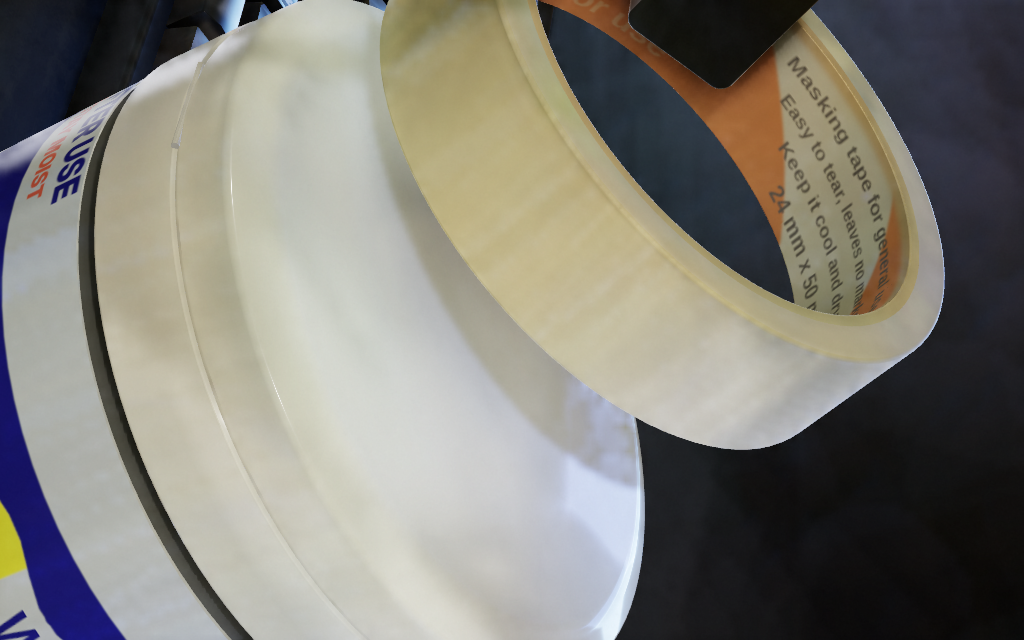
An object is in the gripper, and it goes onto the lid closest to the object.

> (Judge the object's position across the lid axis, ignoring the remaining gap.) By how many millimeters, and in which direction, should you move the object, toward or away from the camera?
28.9 mm toward the camera
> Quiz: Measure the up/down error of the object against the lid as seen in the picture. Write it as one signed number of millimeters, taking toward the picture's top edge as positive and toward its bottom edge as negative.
+9.0 mm
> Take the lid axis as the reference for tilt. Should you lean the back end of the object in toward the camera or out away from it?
away
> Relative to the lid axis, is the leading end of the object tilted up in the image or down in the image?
down
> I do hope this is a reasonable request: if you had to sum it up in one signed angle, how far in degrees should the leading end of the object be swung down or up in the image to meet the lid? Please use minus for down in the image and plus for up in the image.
+15°
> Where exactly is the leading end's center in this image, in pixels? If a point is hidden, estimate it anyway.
(615, 192)
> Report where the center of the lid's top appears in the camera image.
(482, 313)
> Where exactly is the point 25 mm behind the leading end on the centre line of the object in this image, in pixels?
(726, 98)
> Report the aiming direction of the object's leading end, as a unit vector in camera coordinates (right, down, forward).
[-0.64, 0.54, 0.55]
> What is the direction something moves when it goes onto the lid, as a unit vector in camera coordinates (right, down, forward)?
[-0.83, 0.34, 0.44]
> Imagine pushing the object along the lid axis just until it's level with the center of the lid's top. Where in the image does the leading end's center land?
(535, 226)
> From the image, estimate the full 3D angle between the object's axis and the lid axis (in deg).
17°
